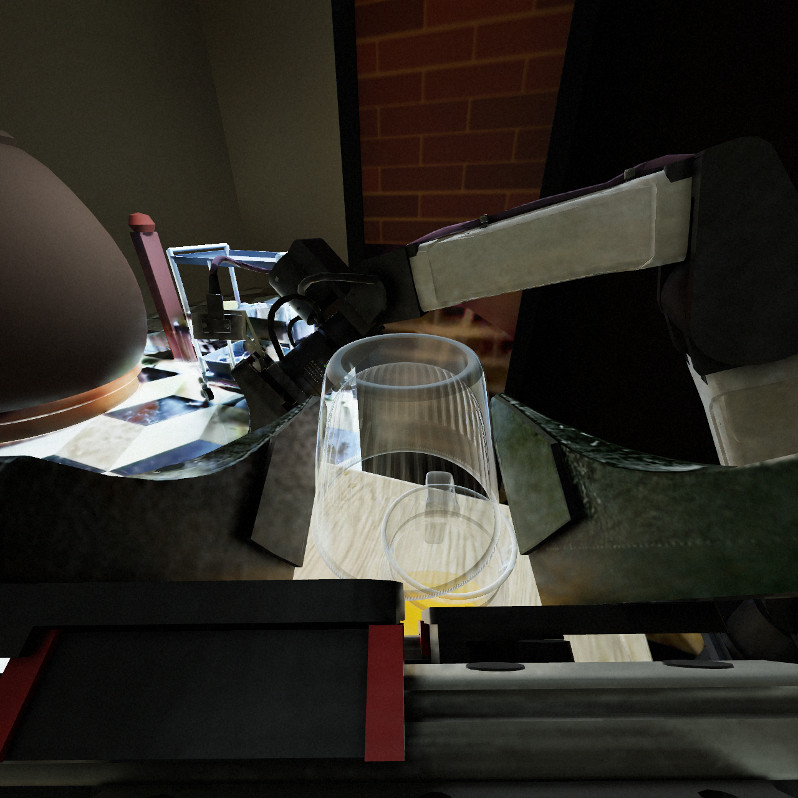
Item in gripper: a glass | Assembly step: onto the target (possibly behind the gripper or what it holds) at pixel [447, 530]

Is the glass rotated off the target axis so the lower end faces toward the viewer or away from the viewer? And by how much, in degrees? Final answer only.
away, 1 degree
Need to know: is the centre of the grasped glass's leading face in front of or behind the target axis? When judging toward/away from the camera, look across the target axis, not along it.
in front
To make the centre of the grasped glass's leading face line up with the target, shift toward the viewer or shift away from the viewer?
away
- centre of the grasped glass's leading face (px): (405, 507)
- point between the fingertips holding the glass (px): (405, 392)
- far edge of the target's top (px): (447, 483)
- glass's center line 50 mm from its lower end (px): (404, 421)
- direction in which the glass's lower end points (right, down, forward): [0.02, 0.87, 0.50]
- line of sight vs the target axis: 40 degrees
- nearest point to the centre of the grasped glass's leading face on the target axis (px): (452, 487)
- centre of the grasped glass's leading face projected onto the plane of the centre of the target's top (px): (404, 551)
